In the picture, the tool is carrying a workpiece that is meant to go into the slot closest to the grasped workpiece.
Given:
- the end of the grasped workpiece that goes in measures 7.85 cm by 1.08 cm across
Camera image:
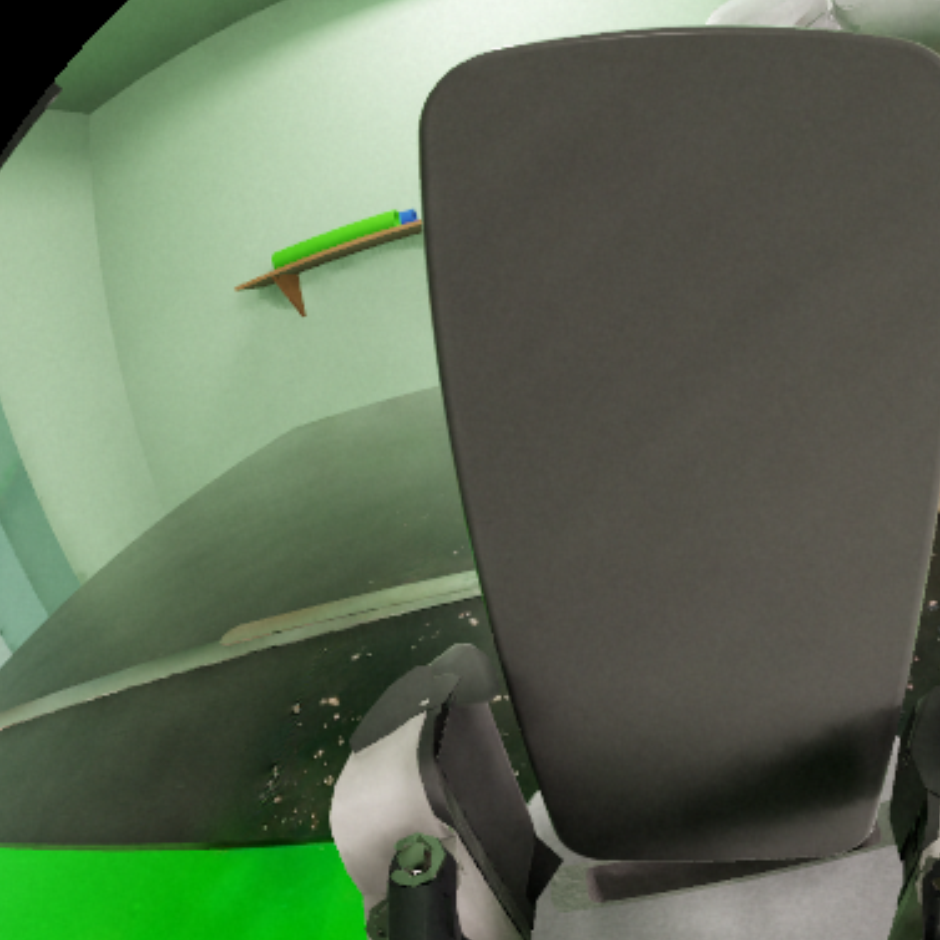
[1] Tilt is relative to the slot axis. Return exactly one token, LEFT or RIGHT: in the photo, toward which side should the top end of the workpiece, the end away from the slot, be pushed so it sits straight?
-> LEFT
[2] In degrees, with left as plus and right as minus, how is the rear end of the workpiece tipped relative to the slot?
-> -3°
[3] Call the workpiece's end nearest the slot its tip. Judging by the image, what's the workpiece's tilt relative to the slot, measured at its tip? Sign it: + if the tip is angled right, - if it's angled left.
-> -3°
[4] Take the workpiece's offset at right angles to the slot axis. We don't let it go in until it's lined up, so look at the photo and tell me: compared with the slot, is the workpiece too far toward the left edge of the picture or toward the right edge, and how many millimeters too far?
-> Toward the left edge, 4.7 mm
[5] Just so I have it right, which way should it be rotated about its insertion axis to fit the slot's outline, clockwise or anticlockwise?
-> Anticlockwise
